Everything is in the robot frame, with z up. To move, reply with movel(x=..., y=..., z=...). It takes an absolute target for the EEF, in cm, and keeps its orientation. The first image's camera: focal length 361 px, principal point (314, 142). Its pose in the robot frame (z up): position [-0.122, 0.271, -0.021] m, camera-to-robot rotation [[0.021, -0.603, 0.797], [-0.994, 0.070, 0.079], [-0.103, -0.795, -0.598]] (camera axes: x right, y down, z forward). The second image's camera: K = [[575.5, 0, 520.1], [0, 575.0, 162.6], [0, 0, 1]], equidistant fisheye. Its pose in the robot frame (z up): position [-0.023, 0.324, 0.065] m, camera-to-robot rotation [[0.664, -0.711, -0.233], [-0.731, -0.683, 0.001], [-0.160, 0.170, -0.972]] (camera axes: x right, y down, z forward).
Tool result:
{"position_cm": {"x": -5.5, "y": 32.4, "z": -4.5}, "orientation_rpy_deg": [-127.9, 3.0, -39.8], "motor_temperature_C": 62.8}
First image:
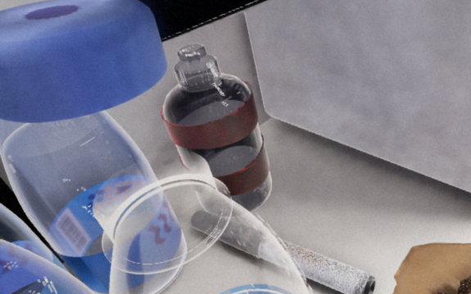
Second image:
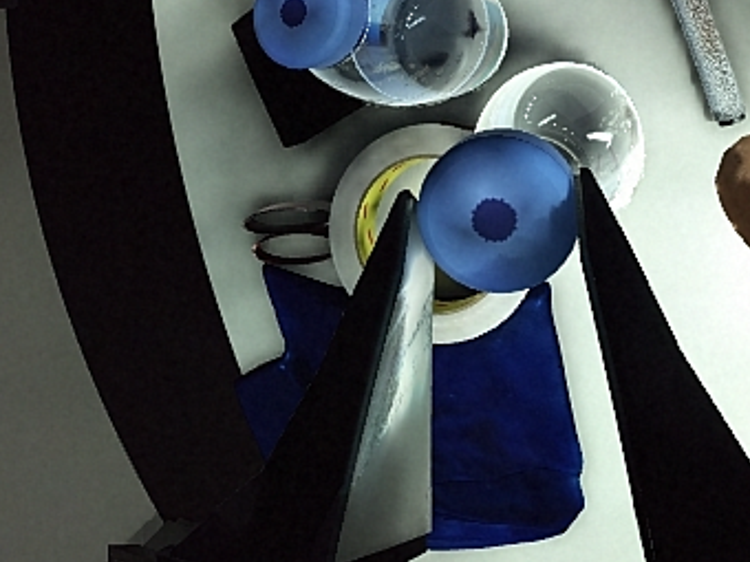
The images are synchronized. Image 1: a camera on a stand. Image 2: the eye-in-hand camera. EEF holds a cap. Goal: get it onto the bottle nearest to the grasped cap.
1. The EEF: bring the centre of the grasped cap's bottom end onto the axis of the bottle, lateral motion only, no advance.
movel(x=-5.6, y=32.0, z=-4.5)
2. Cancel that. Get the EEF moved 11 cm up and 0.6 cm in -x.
movel(x=-6.1, y=32.4, z=6.5)
